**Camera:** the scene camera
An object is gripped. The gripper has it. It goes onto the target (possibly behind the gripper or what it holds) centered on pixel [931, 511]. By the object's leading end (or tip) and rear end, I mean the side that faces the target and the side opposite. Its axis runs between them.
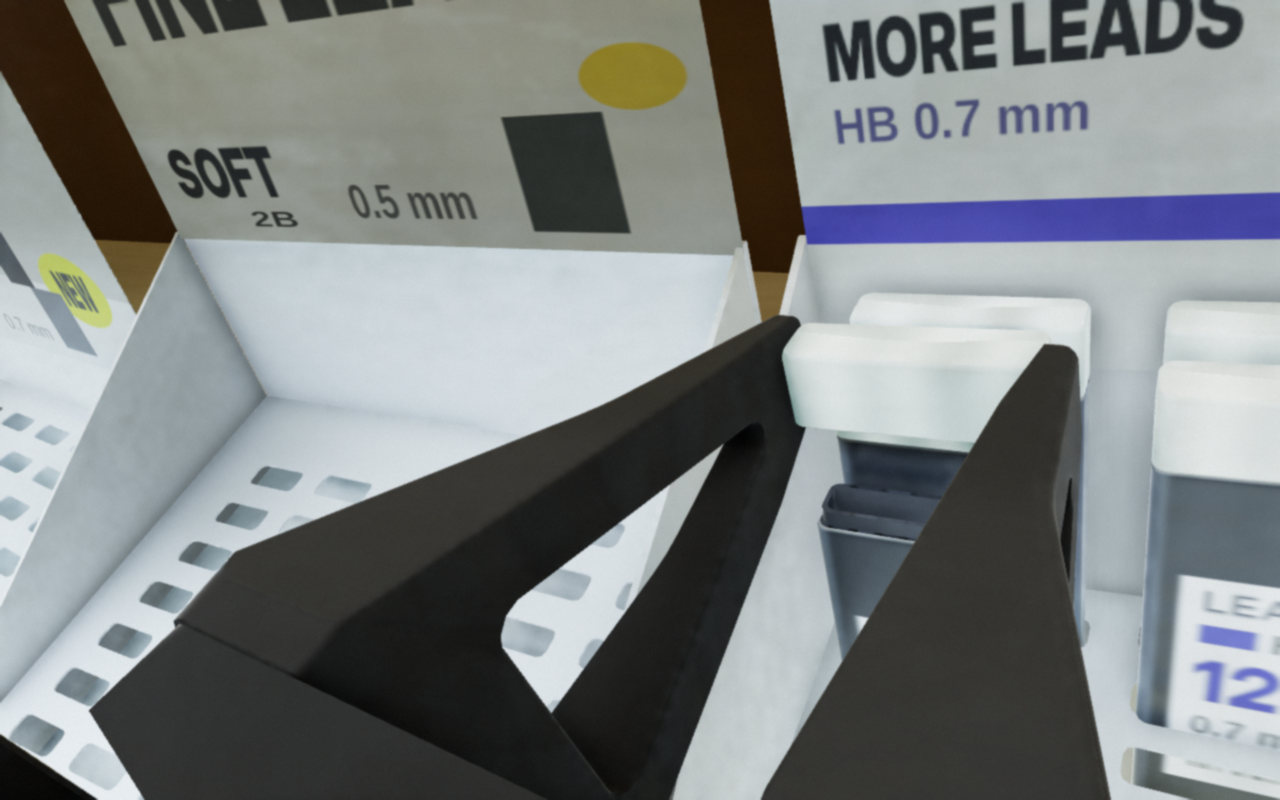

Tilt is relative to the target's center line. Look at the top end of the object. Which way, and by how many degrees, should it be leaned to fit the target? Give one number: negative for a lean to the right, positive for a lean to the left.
-2°

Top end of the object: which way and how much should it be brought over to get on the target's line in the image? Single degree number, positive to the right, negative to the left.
2°

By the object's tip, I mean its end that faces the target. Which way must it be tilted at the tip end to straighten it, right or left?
left

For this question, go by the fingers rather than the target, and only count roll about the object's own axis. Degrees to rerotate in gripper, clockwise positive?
+6°

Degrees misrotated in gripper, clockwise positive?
-6°

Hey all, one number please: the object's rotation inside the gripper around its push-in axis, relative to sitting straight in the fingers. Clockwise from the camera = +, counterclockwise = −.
-6°
